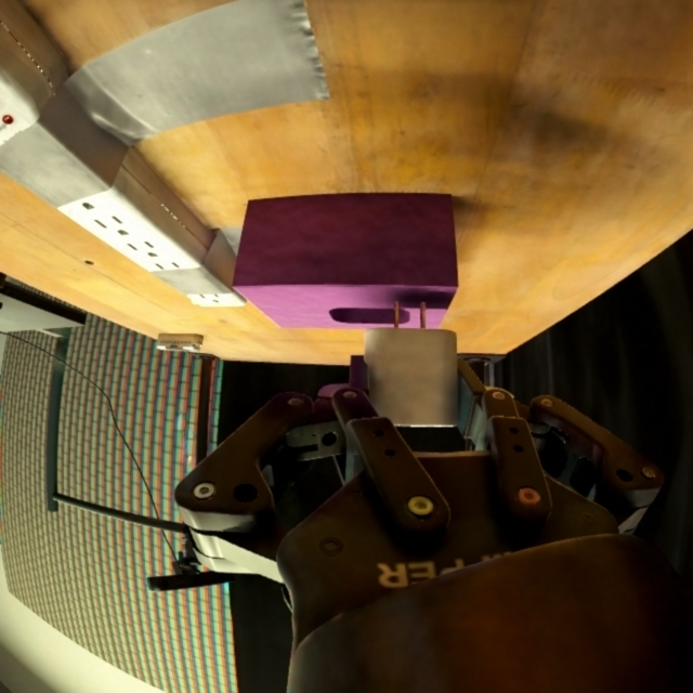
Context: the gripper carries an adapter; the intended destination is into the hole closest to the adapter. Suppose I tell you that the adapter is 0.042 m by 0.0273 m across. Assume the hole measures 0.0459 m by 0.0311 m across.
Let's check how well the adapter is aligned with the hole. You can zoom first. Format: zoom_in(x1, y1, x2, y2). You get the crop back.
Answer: zoom_in(250, 160, 590, 500)
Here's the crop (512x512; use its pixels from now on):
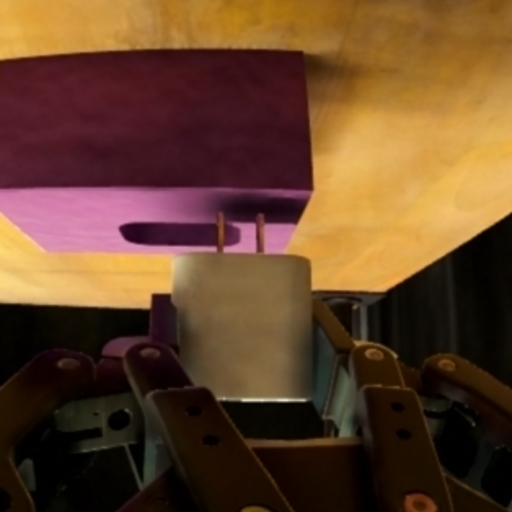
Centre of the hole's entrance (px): (180, 235)
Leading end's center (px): (239, 214)
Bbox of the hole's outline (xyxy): [118, 222, 241, 247]
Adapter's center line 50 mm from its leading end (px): (239, 374)
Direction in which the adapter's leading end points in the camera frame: [0.04, -0.98, 0.20]
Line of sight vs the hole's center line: 73.4 deg
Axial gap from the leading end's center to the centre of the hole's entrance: 2.4 mm
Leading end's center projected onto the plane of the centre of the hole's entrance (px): (239, 207)
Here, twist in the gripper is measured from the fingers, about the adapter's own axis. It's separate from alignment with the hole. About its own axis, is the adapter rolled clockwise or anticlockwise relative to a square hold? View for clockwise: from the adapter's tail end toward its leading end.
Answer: Anticlockwise
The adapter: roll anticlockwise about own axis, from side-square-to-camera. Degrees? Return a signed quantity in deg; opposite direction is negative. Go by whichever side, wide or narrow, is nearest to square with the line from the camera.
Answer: -7.5
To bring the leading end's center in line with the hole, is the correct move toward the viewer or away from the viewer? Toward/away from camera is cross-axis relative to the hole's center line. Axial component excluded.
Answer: Away
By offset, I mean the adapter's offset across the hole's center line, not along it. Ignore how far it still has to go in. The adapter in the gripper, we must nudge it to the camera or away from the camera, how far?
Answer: Away from the camera, 33.2 mm.
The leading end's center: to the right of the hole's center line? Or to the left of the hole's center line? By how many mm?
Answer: Right, 20.2 mm
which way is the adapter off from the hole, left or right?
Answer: right
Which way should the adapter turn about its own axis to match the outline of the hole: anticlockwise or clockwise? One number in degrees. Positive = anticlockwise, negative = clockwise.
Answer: 4.7
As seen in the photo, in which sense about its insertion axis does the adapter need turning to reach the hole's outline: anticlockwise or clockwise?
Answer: anticlockwise
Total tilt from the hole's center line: 0.9 deg
